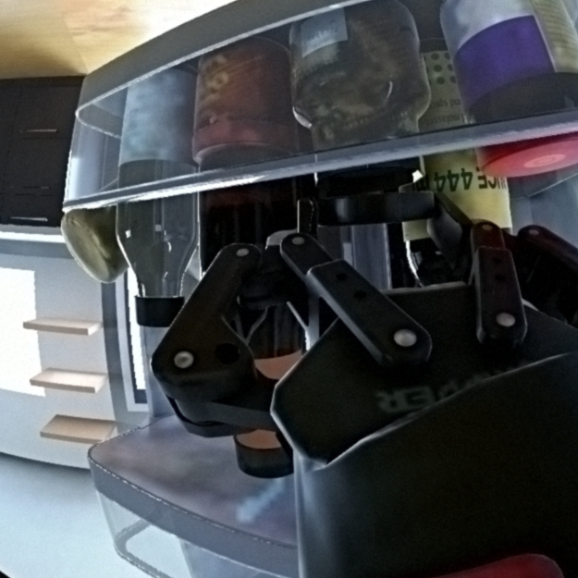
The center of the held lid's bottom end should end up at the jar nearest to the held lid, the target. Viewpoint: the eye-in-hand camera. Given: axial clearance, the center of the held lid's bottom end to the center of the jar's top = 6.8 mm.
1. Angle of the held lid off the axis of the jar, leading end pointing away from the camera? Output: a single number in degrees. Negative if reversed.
-8
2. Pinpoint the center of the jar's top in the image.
(370, 182)
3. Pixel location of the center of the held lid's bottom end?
(371, 197)
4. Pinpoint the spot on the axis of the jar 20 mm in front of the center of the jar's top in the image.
(373, 224)
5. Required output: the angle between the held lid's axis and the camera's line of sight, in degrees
88 degrees
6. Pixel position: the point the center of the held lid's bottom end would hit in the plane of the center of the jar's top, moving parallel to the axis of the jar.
(370, 183)
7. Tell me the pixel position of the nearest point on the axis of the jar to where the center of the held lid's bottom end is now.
(371, 196)
